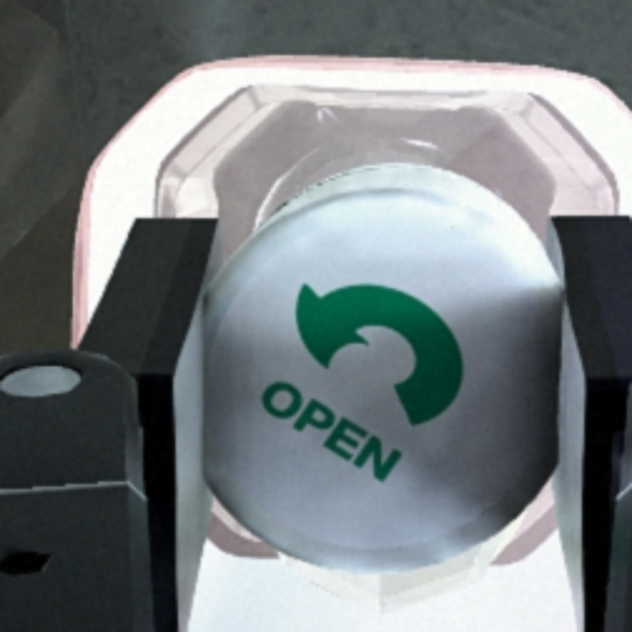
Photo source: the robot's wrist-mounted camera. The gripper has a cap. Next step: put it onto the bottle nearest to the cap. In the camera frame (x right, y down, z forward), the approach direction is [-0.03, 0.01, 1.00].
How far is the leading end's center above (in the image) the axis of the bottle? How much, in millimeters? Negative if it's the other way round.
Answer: 12.7
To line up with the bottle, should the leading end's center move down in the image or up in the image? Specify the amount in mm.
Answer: down, 12.7 mm
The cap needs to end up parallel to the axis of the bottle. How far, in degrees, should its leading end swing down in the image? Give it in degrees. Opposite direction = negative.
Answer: 2
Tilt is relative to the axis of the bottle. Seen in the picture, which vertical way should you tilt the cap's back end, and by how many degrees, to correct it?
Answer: Up, 2°
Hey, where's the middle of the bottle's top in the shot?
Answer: (388, 475)
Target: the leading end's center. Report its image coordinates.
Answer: (391, 343)
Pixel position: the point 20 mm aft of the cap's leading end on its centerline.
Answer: (390, 379)
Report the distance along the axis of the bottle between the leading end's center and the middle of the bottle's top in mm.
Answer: Can't tell exactly from nearly end-on: roughly 0 to 18 mm. A look from the side would settle it.
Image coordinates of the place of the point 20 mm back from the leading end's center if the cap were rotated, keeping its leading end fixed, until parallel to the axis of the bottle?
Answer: (393, 371)
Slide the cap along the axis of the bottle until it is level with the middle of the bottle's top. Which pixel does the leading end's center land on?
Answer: (390, 336)
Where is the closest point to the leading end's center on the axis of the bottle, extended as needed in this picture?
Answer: (389, 487)
